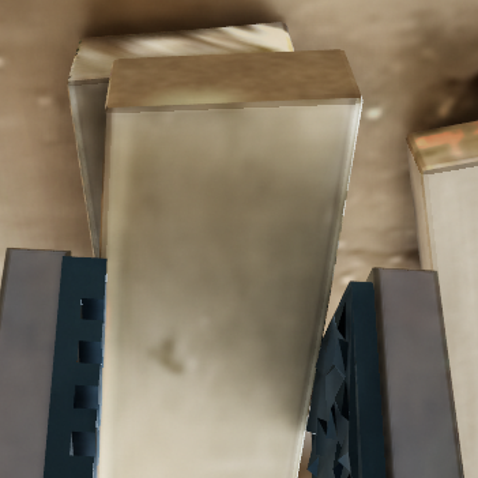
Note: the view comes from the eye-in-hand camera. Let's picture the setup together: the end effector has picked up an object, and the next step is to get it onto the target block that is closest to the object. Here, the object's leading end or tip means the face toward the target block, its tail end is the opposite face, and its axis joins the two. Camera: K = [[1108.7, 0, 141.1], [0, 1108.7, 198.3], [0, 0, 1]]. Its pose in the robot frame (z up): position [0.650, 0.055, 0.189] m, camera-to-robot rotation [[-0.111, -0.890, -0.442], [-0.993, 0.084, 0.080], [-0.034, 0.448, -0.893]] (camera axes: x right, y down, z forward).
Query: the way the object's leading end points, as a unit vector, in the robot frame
[0.03, 0.01, -1.00]

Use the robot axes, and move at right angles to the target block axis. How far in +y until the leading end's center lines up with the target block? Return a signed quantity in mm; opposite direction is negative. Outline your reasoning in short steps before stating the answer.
Move right ≈ -0.5 mm, along [-0.06, -1.00, 0.00]
Move away from the camera ≈ -0.1 mm, along [-1.00, 0.06, 0.00]
y: -0.5 × -1.0 + -0.1 × 0.06 = 0.5 mm
Answer: 0.5

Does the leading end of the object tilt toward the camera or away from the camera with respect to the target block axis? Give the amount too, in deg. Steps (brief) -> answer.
Leading end at (205, 270)
10 mm back along its center line: (208, 323)
If it were straight, that would be at (207, 321)
The difference has a component of 2.5 px away from the camera
At about 8.35 px/mm, that's 2.5 / 8.35 = 0.3 mm
Its tail end leans asin(0.3 / 10) = 2° that way, so its leading end points toward the camera
Answer: toward, 2°

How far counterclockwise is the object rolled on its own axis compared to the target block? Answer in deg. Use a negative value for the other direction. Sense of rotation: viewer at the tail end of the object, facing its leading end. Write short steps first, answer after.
Across its leading end, its midline runs from (101, 264) to (309, 277)
Matched to the target block, that would run from (102, 279) to (310, 262)
So it's rolled about 10° clockwise
Answer: -10

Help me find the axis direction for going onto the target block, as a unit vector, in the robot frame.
[0.00, 0.00, -1.00]

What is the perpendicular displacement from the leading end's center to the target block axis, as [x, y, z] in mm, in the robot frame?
[0.2, 0.5, 0.0]

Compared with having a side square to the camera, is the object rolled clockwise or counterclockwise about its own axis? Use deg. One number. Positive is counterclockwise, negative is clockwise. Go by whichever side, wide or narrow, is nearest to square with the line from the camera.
-7

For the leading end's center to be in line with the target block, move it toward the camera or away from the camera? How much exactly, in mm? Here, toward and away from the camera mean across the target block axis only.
toward, 0.1 mm

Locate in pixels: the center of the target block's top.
(200, 254)

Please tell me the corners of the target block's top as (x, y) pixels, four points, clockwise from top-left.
(62, 78), (302, 56), (319, 406), (114, 420)

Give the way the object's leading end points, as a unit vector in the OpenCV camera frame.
[0.03, -0.47, 0.88]

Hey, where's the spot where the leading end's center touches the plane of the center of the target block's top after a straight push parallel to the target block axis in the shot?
(205, 255)
